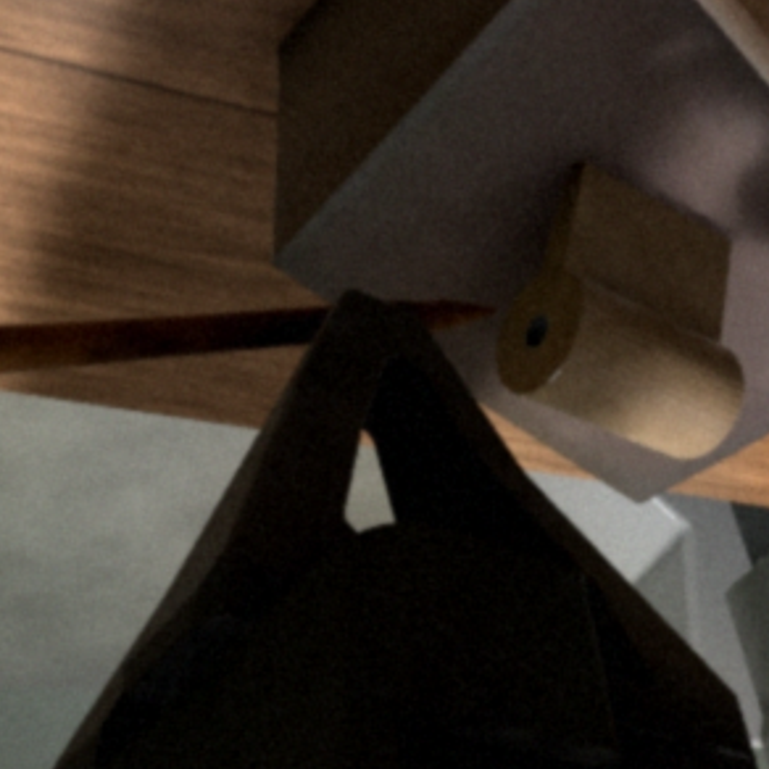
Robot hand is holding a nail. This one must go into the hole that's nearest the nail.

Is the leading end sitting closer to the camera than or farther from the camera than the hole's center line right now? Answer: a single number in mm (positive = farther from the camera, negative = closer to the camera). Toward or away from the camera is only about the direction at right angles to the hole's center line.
-2.4
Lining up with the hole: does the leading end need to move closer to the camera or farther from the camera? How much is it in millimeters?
Farther, 2.4 mm
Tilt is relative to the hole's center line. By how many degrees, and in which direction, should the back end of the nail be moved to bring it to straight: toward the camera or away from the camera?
25°, away from the camera
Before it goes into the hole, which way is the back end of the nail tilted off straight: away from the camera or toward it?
The back end is tilted 25° toward the camera.
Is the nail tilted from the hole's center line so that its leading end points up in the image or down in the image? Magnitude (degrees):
Up, 17°
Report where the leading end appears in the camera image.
(493, 310)
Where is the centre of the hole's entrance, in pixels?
(536, 331)
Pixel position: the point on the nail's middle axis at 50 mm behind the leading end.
(286, 327)
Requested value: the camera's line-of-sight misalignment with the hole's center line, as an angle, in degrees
57°
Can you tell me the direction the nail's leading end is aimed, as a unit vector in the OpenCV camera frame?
[0.67, -0.07, 0.74]
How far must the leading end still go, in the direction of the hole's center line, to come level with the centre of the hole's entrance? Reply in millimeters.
12.2 mm
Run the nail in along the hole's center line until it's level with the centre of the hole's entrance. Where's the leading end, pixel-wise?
(543, 332)
